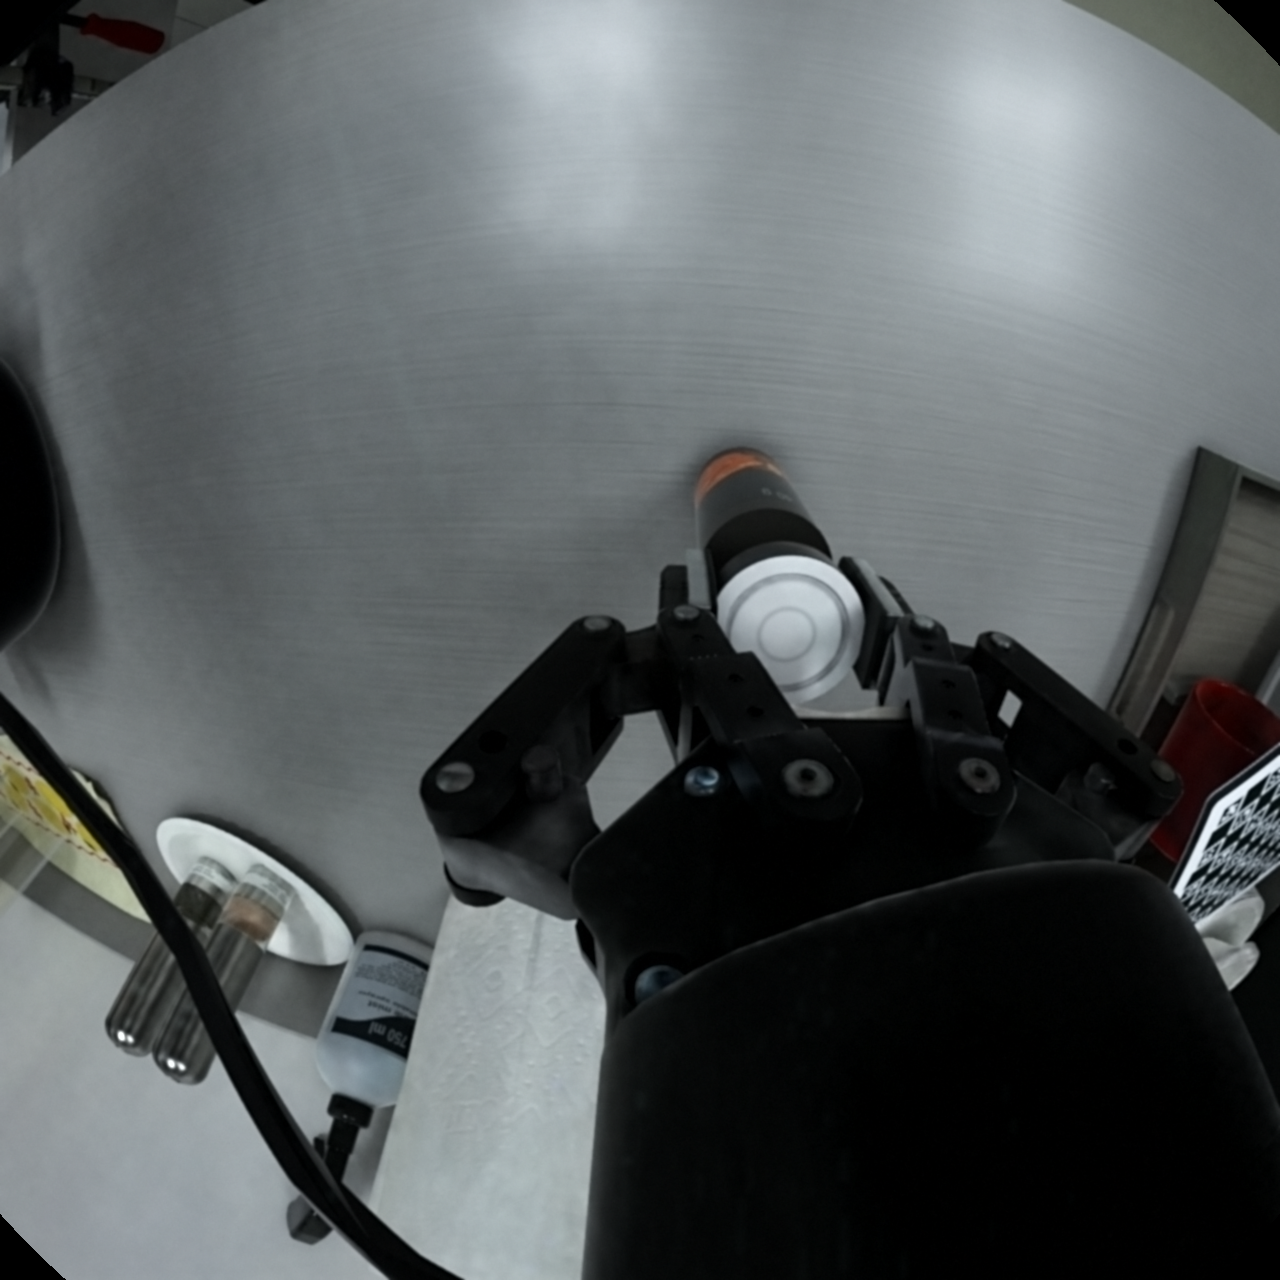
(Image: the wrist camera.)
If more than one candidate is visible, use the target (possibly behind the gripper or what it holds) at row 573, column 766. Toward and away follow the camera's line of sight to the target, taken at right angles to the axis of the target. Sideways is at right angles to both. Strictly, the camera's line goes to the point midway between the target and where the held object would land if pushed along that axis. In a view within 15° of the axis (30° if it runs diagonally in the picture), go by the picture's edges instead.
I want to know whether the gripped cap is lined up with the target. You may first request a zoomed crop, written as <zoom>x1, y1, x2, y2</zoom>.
<zoom>600, 410, 920, 730</zoom>
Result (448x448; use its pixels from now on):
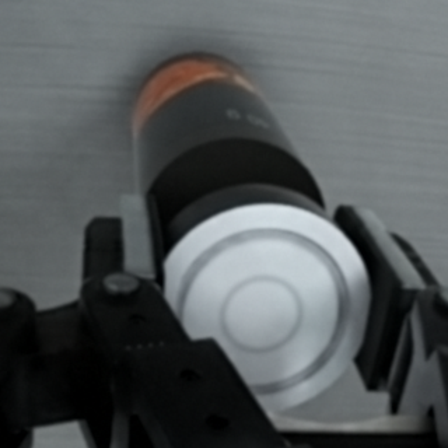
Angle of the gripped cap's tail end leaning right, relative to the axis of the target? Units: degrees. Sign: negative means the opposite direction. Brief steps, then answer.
Leading end at [250, 287]
10 mm back along its center line: [259, 309]
If it were straight, that would be at [258, 313]
The difference has a component of 2.6 px right
At about 5.54 px/mm, that's 2.6 / 5.54 = 0.5 mm
Its tail end leans asin(0.5 / 10) = 3° that way, so its leading end points left
So: 3
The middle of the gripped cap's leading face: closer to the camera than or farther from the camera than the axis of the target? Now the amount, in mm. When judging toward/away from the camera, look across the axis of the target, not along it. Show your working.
Leading end at [250, 287], target at [233, 229]
Gap along the axis ≈ 21.3 mm
Pushed straight on, it lands at [236, 239]
Its miss has a component of 11.0 px farther from the camera
Scale that way ≈ 4.26 px/mm
Offset = 11.0 / 4.26 = 2.6 mm
So: farther, 2.6 mm
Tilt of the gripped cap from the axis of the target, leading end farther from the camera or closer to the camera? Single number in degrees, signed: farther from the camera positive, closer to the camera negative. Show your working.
If it were straight, the gripped cap would be seen about 30° from end-on
It's seen about 25° from end-on
Its tail end leans 30 - 25 = 5° closer to the camera, so its leading end points farther from the camera
So: 5
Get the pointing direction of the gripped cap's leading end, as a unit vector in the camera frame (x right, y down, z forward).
[0.05, -0.42, 0.90]
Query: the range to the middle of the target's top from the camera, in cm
17.6 cm
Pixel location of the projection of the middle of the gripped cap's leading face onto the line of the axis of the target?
[247, 275]
